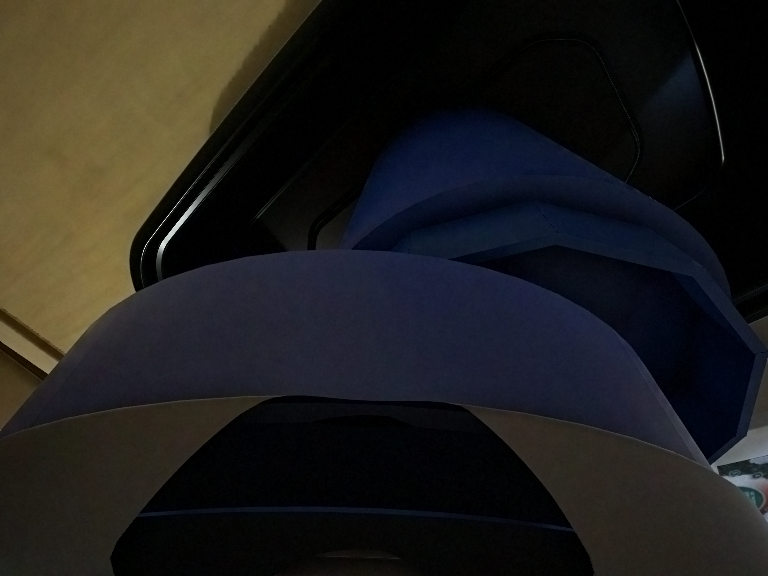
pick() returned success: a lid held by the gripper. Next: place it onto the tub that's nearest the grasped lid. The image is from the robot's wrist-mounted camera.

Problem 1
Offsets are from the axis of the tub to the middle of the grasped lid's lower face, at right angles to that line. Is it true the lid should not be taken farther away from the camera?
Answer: No
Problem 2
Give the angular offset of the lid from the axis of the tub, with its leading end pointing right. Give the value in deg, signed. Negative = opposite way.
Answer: -2
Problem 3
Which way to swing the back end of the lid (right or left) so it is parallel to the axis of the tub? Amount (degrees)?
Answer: Left, 2°
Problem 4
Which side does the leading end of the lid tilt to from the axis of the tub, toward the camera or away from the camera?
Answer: Toward
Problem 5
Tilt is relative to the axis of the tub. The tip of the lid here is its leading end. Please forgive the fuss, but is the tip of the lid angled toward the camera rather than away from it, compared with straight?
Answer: Yes
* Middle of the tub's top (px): (517, 429)
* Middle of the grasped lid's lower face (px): (362, 465)
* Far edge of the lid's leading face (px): (393, 545)
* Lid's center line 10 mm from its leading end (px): (358, 551)
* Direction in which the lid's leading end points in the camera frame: [0.01, -0.65, 0.76]
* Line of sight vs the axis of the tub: 53°
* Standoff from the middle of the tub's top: 9 mm
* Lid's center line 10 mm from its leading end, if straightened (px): (351, 546)
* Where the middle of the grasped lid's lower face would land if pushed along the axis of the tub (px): (369, 414)
